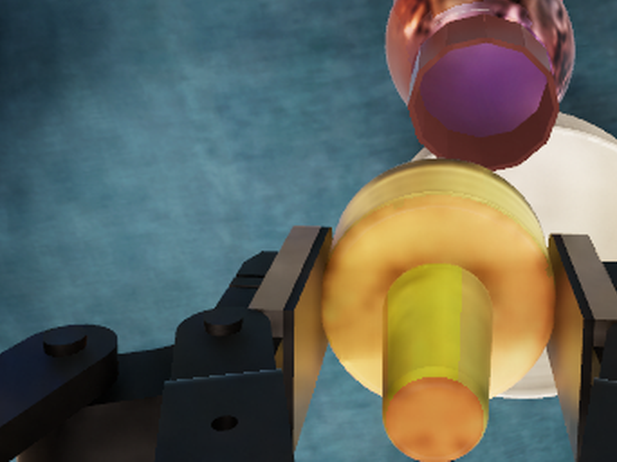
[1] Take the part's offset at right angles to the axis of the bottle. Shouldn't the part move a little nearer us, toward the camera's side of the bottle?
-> Yes

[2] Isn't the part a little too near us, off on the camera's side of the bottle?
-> No

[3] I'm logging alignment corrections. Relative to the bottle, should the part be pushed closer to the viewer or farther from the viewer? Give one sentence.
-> It should be pushed closer to the viewer.

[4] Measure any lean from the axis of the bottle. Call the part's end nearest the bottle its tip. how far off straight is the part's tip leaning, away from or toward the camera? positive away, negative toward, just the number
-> +9°

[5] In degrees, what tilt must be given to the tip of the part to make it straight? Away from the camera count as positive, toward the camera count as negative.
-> -9°

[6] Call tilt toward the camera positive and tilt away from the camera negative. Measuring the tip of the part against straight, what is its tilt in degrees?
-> -9°

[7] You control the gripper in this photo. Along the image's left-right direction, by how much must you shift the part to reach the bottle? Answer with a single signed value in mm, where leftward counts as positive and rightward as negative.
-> -10 mm

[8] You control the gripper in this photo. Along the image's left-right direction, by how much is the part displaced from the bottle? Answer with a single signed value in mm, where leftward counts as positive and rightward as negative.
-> +10 mm
